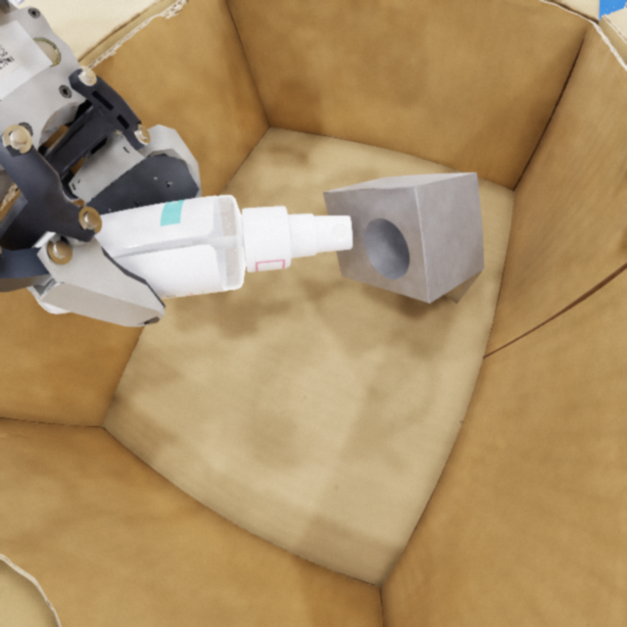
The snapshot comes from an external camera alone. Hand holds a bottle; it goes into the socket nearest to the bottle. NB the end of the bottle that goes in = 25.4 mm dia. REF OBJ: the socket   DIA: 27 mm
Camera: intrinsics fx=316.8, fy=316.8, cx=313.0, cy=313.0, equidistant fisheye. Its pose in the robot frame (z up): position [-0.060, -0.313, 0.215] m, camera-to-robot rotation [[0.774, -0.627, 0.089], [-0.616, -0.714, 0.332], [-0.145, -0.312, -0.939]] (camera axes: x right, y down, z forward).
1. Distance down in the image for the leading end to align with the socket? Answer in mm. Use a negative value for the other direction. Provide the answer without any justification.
12.2
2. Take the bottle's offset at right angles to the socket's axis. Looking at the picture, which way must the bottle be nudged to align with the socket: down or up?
Down
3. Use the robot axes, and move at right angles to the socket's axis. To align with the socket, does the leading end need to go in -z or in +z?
+z
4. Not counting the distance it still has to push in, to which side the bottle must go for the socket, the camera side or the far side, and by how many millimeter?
To the camera side, 10.7 mm.
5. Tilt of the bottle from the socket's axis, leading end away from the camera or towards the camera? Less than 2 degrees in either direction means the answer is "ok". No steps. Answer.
Towards
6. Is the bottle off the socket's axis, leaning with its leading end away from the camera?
No
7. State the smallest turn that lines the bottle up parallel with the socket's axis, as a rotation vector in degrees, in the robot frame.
[8, 3, 21]
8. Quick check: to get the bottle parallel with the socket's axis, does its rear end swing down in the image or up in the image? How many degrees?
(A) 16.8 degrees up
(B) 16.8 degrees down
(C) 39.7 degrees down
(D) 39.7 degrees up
B
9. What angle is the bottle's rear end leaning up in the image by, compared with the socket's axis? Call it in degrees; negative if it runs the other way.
16.8
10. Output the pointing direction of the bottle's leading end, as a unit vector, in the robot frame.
[0.84, -0.47, -0.27]
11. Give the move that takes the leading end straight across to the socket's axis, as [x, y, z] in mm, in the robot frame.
[-0.5, -16.0, 2.7]
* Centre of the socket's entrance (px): x=385, y=249
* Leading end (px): x=349, y=232
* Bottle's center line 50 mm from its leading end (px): x=232, y=242
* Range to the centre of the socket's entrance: 13.4 cm
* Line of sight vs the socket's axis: 50.5 degrees
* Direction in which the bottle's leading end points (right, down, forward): [0.98, -0.11, 0.17]
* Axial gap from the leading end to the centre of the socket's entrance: 6.3 mm
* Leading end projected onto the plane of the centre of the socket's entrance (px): x=360, y=228
